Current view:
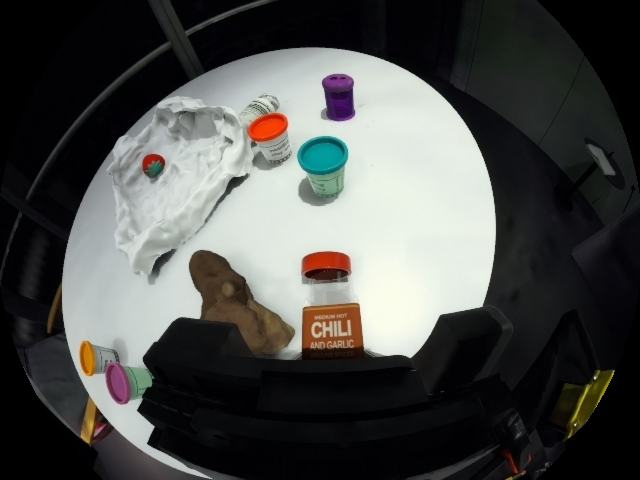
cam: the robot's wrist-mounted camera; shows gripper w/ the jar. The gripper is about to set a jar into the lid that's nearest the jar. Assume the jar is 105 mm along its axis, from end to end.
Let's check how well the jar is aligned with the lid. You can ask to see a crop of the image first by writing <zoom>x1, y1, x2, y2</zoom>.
<zoom>230, 240, 370, 380</zoom>
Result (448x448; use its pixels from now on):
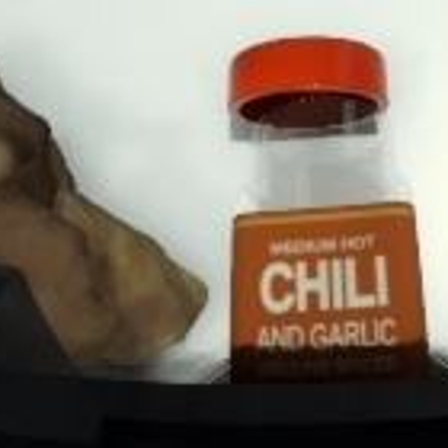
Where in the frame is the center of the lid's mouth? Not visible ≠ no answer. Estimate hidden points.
[308, 110]
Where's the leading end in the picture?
[323, 134]
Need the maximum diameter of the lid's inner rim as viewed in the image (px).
141 px
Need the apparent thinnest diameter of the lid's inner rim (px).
36 px
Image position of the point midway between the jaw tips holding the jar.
[326, 371]
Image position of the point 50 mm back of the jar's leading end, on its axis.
[331, 314]
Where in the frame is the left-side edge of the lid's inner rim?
[237, 112]
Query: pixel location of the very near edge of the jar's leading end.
[323, 96]
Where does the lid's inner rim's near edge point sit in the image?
[307, 89]
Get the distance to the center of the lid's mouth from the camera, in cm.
19.4 cm
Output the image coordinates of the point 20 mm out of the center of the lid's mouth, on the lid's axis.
[310, 182]
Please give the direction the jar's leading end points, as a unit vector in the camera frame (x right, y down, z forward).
[-0.01, -0.76, 0.65]
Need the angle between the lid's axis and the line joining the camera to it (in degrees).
75 deg
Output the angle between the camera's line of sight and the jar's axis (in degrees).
60 deg
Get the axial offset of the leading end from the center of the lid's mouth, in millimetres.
6.9 mm
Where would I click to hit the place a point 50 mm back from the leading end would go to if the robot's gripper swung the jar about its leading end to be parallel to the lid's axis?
[329, 321]
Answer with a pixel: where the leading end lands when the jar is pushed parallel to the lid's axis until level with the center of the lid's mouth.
[322, 109]
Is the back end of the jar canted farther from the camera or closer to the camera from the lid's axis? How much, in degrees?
closer, 17 deg
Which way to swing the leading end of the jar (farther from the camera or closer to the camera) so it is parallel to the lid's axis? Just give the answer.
closer
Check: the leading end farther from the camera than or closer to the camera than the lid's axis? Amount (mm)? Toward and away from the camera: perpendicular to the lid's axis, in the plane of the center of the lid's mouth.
Unclear from this view: probably between 12.0 mm closer and 2.0 mm farther. I'd look again from closer, or from another side.
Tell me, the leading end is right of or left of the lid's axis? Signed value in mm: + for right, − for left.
3.9
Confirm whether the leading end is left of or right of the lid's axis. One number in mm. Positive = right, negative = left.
3.9
